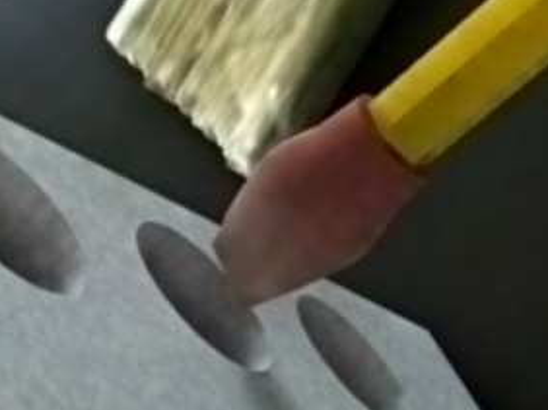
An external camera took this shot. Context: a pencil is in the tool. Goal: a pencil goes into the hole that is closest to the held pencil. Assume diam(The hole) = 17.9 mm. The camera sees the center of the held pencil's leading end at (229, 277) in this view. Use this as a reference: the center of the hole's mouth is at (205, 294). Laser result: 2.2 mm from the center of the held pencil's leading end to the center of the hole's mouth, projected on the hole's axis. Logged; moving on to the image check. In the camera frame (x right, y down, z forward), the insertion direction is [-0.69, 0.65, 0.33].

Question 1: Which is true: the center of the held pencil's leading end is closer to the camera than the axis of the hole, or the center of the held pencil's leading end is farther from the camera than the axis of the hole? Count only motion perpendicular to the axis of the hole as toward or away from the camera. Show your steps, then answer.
Leading end at (229, 277), hole at (205, 294)
Gap along the axis ≈ 2.2 mm
Pushed straight in, it lands at (212, 292)
Its miss has a component of 7.1 px farther from the camera
Scale that way ≈ 3.4 px/mm
Offset = 7.1 / 3.4 = 2.1 mm
So: Farther

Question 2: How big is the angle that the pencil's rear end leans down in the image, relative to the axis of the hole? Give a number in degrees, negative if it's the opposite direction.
1

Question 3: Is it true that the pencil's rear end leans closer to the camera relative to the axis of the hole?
Yes
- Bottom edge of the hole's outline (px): (269, 367)
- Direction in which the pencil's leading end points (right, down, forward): [-0.64, 0.60, 0.47]
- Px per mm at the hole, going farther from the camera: 3.4
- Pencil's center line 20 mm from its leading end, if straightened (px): (388, 136)
